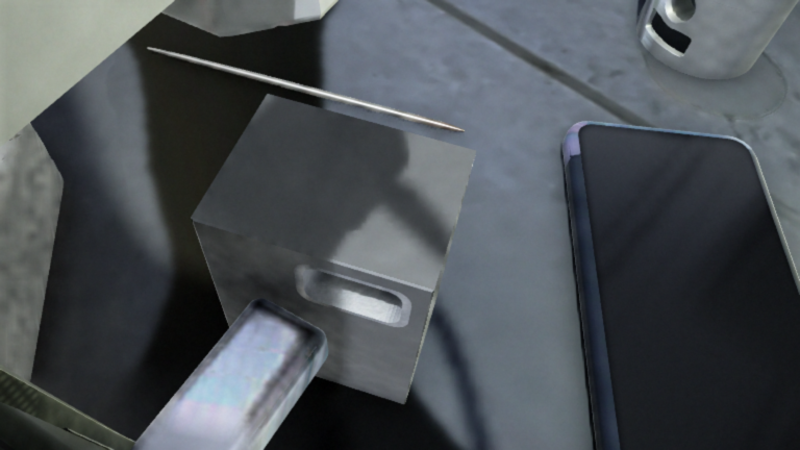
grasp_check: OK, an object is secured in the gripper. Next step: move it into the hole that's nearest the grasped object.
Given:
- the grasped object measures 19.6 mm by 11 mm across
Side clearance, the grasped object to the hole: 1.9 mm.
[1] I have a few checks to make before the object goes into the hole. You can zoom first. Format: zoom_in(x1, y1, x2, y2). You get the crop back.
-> zoom_in(140, 160, 430, 450)
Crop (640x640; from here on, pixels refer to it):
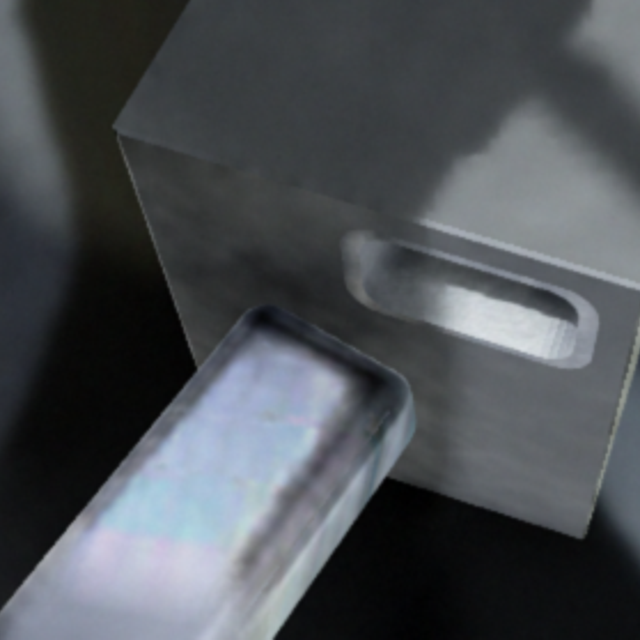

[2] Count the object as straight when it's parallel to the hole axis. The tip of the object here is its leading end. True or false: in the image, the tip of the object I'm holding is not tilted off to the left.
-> True

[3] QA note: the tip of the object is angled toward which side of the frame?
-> Right

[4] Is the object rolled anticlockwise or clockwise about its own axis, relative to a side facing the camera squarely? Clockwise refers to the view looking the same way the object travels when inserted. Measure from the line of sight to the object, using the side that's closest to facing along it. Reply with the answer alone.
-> anticlockwise

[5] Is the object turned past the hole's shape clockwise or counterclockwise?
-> counterclockwise

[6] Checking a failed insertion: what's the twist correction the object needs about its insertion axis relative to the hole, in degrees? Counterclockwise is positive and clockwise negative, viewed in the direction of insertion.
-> -3.5°
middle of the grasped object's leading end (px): (344, 354)
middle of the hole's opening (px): (467, 301)
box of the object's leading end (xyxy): [264, 294, 424, 414]
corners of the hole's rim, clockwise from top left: (357, 232), (582, 300), (570, 366), (364, 302)
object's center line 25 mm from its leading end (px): (180, 571)
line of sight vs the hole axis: 63.5°
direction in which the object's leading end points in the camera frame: [0.50, -0.70, 0.51]
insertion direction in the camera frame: [0.28, -0.78, 0.56]
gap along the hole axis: 10 mm
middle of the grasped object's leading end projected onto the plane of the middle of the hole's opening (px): (379, 274)
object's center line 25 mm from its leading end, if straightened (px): (237, 598)
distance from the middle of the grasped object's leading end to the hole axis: 10 mm
